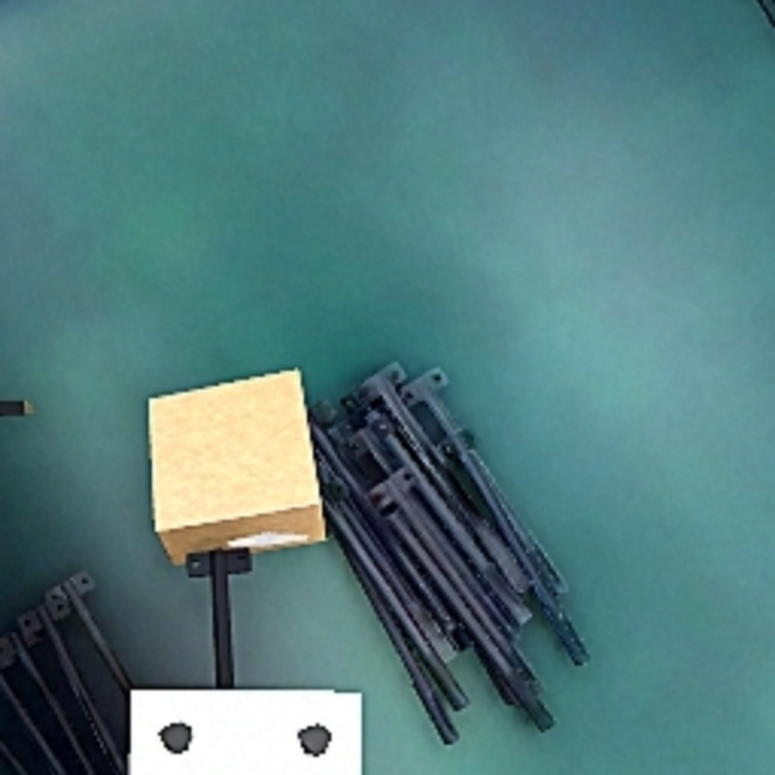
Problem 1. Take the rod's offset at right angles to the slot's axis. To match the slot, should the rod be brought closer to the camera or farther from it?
Farther
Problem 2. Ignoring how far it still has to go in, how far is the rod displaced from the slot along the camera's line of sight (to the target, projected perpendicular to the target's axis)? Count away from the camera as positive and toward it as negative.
-2.6 mm
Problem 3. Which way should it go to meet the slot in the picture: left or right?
Right
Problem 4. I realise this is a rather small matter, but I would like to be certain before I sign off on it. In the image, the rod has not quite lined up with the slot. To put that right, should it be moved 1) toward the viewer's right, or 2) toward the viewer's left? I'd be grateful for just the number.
1
